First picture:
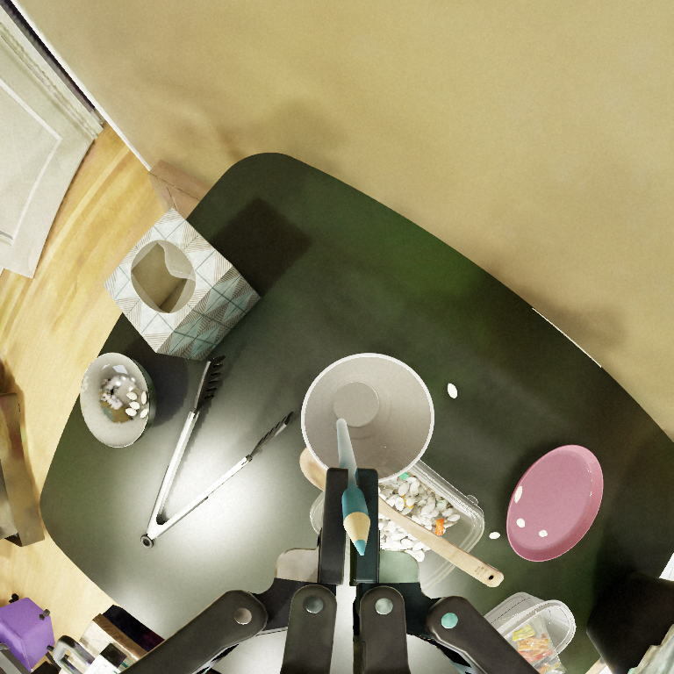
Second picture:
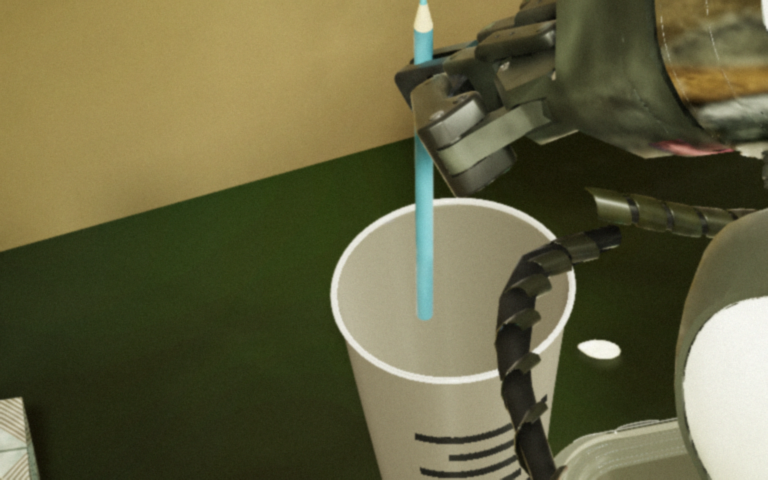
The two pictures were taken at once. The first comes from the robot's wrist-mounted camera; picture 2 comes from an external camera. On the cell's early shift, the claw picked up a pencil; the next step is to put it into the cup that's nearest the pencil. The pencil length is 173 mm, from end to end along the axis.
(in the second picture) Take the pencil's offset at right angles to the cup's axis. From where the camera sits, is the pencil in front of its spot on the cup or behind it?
in front
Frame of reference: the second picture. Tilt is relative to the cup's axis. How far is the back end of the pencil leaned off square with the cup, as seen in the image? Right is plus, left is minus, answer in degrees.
3°
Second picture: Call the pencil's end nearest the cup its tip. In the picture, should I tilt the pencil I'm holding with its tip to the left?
No
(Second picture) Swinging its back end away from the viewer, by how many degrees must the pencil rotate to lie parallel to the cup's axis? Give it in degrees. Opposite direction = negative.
1
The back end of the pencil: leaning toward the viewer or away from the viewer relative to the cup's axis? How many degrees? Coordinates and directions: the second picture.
1 degree toward
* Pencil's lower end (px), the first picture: (341, 422)
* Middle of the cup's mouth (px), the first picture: (368, 420)
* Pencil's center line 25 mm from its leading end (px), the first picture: (342, 429)
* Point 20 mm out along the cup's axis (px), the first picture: (371, 423)
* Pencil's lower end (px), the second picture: (424, 315)
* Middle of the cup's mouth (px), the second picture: (452, 286)
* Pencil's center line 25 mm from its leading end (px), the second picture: (424, 274)
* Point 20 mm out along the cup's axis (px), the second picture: (450, 252)
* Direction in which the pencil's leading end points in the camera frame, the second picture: [0.01, 0.66, 0.75]
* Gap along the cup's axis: 2.4 mm
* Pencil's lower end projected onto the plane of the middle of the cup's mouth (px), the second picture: (425, 319)
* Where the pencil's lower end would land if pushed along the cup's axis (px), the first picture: (341, 422)
